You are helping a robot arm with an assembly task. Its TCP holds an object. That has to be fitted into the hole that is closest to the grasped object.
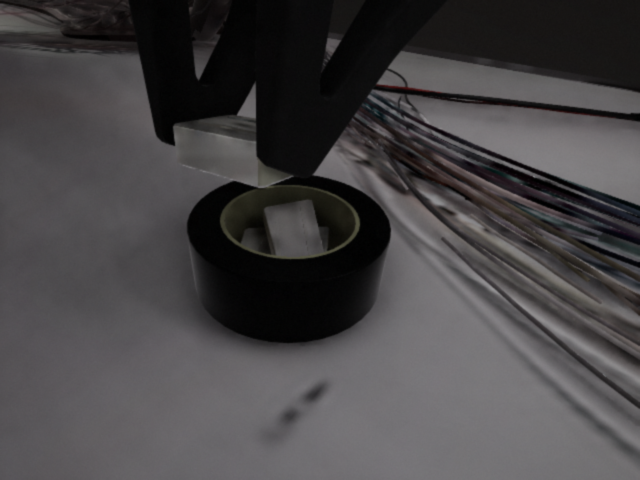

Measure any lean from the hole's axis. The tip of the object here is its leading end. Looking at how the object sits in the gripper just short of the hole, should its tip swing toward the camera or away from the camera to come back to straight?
Its tip should swing 10° away from the camera.
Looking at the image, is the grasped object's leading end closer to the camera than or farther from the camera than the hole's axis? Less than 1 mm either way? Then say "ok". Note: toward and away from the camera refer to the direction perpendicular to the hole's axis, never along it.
Closer
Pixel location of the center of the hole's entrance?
(291,216)
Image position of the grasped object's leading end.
(244,165)
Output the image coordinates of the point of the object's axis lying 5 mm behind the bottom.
(243,142)
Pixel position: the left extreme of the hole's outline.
(224,216)
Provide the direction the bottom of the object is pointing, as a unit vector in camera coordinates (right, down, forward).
[-0.04, 0.90, 0.43]
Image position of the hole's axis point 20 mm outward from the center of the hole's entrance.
(292,150)
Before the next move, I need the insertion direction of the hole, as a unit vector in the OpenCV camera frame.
[-0.06, 0.81, 0.58]
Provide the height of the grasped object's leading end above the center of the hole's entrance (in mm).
22.0 mm
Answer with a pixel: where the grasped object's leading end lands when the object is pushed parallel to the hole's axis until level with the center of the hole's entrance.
(248,246)
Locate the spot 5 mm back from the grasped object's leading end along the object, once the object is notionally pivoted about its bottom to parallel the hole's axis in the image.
(243,143)
